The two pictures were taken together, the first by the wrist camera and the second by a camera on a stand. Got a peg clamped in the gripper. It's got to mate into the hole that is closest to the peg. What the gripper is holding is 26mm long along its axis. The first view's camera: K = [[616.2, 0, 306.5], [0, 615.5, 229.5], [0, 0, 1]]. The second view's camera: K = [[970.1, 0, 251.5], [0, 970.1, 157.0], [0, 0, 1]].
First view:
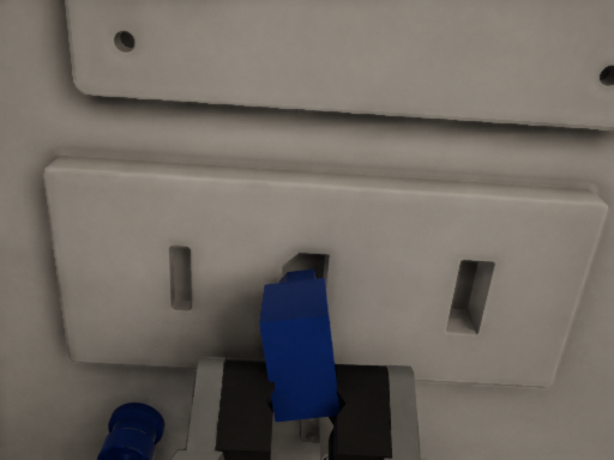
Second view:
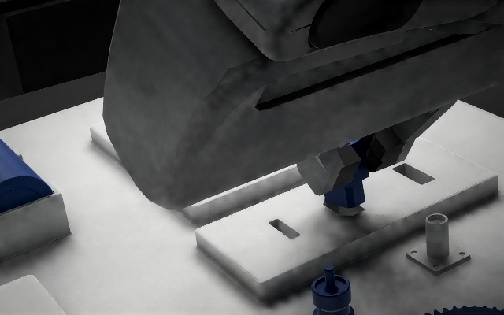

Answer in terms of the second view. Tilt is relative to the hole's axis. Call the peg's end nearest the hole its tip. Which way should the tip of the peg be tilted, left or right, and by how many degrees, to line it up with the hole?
Left, 4 degrees
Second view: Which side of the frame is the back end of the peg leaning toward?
Left
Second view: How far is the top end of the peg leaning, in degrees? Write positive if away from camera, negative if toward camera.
+7°
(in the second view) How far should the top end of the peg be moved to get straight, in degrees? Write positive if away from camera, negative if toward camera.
-7°
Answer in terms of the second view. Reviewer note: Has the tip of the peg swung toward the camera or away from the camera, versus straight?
The tip has swung 7° toward the camera.
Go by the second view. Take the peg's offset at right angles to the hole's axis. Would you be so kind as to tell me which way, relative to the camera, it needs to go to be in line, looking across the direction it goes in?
Away from the camera
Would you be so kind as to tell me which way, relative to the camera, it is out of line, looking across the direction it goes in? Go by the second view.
Toward the camera
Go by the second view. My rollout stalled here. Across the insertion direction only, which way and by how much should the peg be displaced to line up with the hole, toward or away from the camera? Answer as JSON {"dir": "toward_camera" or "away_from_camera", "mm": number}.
{"dir": "away_from_camera", "mm": 2.0}
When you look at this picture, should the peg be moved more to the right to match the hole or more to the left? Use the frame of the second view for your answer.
left
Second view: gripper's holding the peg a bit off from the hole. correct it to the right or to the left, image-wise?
to the left
